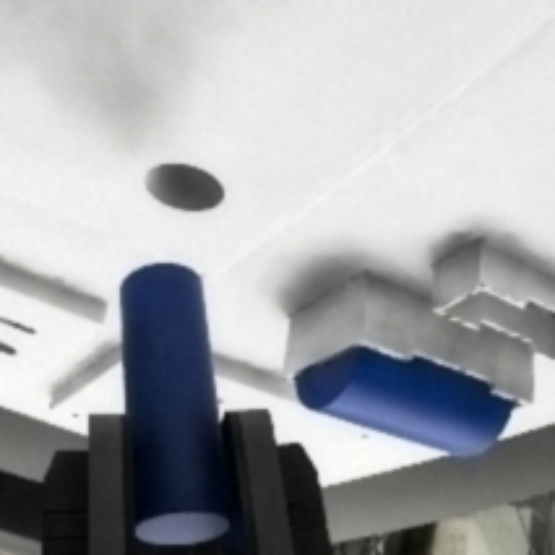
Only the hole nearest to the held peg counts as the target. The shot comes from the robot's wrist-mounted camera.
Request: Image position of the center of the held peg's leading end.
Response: (161, 287)
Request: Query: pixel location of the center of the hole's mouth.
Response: (183, 188)
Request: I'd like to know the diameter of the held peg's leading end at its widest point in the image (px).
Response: 83 px
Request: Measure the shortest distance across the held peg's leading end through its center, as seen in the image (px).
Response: 51 px
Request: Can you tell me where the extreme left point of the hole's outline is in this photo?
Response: (143, 179)
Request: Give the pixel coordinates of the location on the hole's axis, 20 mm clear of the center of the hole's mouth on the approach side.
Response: (164, 272)
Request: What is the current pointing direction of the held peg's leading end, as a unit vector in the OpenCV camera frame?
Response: [-0.07, -0.71, 0.70]
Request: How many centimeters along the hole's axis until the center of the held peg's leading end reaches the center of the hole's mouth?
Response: 2.31 cm
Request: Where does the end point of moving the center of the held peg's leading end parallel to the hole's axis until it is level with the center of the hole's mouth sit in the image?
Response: (183, 189)
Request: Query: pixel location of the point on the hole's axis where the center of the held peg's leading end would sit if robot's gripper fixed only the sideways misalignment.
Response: (161, 286)
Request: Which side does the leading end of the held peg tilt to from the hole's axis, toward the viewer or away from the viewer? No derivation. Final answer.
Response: away
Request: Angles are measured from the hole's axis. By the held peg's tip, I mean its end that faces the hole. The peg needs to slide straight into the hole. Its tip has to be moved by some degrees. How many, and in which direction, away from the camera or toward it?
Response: 13 degrees, toward the camera.
